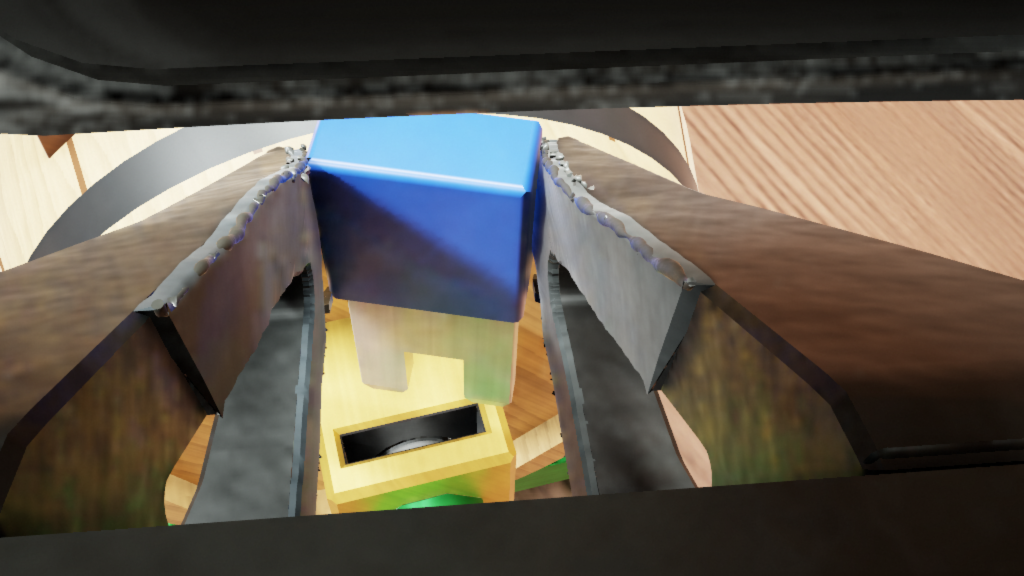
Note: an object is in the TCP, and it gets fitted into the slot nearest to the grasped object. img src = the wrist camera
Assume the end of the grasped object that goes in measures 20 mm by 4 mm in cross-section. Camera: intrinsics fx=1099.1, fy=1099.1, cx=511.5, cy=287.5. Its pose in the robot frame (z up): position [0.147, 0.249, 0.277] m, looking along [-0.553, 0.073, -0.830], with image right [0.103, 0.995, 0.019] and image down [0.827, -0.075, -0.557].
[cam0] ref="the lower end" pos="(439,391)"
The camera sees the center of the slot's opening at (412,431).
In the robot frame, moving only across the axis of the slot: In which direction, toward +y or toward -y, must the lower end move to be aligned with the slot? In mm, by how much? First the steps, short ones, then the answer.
Move to the right ≈ -4.3 mm, along [-0.03, 1.00, 0.00]
Move away from the viewer ≈ 2.2 mm, along [-1.00, -0.03, 0.00]
y: -4.3 × 1.0 + 2.2 × -0.03 = -4.4 mm
=> 4.4 mm -y
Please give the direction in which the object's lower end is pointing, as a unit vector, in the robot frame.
[0.00, -0.01, -1.00]
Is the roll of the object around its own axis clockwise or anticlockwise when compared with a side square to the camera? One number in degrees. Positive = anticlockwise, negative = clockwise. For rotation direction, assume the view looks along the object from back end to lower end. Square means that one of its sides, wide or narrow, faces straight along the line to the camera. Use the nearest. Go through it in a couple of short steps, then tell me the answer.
Across its lower end, its midline runs from (370,381) to (509,401)
Square to the camera, that would run from (368,396) to (509,386)
So it's rolled about 13° clockwise
=> -13
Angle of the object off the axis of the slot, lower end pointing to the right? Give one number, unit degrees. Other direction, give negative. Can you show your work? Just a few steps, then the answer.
Lower end at (439,391)
50 mm back along its center line: (424,144)
If it were straight, that would be at (420,144)
The difference has a component of 4.2 px to the right
At about 10.33 px/mm, that's 4.2 / 10.33 = 0.4 mm
Its back end leans asin(0.4 / 50) = 0° that way
=> 0
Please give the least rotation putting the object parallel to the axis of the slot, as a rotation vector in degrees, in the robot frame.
[0, 0, 0]
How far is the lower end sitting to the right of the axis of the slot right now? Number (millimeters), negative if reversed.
4.3
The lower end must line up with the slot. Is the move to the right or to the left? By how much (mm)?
4.3 mm left
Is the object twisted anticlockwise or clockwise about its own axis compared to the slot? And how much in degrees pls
23° clockwise
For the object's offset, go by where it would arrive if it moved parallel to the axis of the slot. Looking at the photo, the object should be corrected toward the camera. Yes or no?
No
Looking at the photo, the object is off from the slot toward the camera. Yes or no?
Yes
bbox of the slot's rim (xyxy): [337, 398, 487, 464]
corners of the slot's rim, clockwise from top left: (337,431), (478,398), (487,430), (344,464)
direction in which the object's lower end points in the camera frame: [-0.03, 0.56, 0.83]
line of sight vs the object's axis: 29°
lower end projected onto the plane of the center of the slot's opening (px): (443,441)
